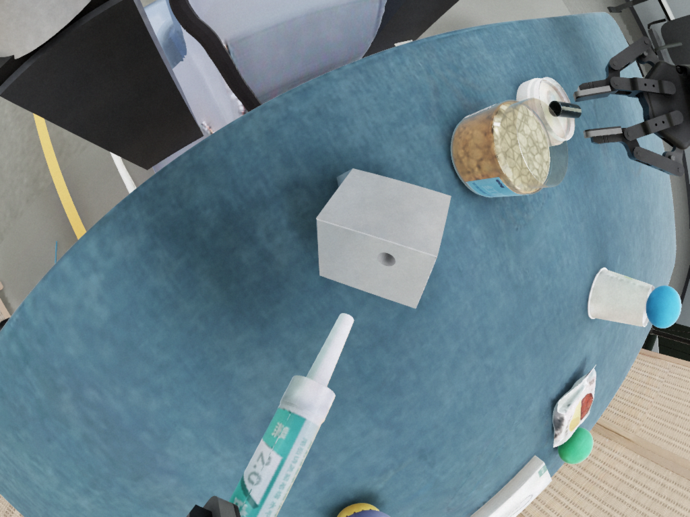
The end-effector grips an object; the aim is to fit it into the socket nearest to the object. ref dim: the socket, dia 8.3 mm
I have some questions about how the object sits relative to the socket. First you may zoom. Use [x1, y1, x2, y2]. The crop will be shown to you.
[280, 230, 470, 420]
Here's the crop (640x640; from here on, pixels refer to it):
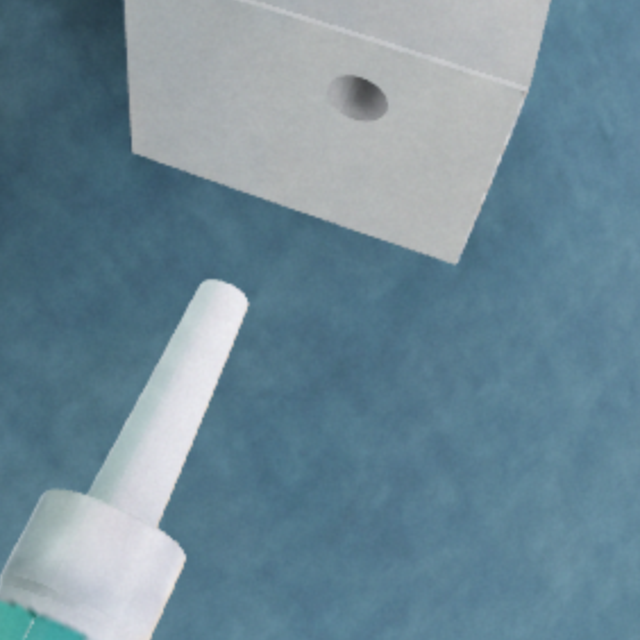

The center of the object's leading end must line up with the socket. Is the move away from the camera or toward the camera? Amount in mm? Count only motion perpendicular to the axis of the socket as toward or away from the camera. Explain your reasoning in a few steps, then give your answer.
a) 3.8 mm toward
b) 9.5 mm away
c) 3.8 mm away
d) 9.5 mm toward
Leading end at (224, 295), socket at (357, 98)
Gap along the axis ≈ 31.9 mm
Pushed straight in, it lands at (314, 100)
Its miss has a component of 18.8 px away from the camera
Scale that way ≈ 4.94 px/mm
Offset = 18.8 / 4.94 = 3.8 mm
Answer: a

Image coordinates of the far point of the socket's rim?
(348, 117)

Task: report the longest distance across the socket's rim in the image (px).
64 px

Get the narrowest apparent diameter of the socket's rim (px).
42 px

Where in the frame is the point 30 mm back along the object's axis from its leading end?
(114, 526)

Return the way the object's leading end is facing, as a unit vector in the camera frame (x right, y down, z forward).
[0.37, -0.69, 0.62]

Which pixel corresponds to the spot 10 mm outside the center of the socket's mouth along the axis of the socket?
(333, 155)

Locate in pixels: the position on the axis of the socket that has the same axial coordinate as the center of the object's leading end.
(271, 299)
